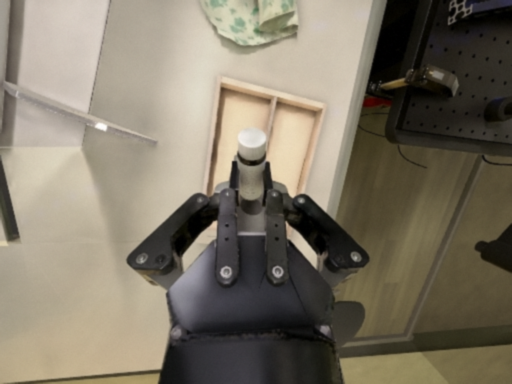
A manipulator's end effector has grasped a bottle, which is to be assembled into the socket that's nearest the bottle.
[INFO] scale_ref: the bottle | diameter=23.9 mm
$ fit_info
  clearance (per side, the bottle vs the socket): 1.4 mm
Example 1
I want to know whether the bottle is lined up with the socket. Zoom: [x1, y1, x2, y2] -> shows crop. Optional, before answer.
[190, 110, 320, 240]
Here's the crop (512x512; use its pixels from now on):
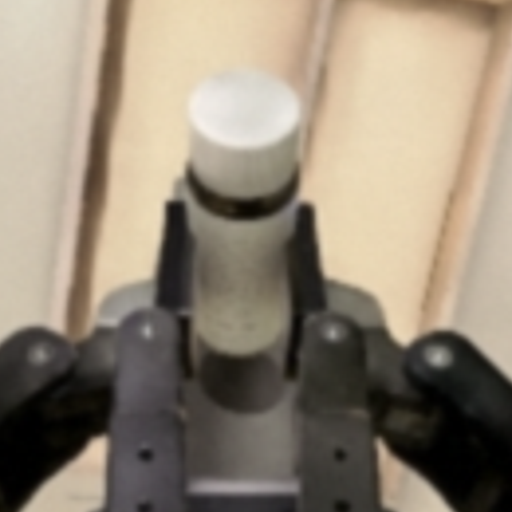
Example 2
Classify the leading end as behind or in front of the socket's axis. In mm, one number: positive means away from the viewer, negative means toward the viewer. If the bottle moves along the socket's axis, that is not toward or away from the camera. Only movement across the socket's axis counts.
0.5
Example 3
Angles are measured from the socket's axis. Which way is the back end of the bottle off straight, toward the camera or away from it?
Toward the camera, by 15°.
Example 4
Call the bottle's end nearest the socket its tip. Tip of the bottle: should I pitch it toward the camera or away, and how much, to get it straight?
Toward, 15°
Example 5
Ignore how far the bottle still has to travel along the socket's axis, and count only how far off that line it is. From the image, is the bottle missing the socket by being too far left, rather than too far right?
Yes
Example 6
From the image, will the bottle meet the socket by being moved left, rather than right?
No
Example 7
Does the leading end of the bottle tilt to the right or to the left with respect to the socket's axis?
right
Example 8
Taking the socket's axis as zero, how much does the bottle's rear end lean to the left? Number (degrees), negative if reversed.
8
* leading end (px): (238, 322)
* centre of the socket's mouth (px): (242, 377)
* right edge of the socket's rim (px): (284, 392)
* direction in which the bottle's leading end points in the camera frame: [-0.04, 0.51, 0.86]
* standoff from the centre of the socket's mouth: 21.0 mm
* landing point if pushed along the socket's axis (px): (223, 369)
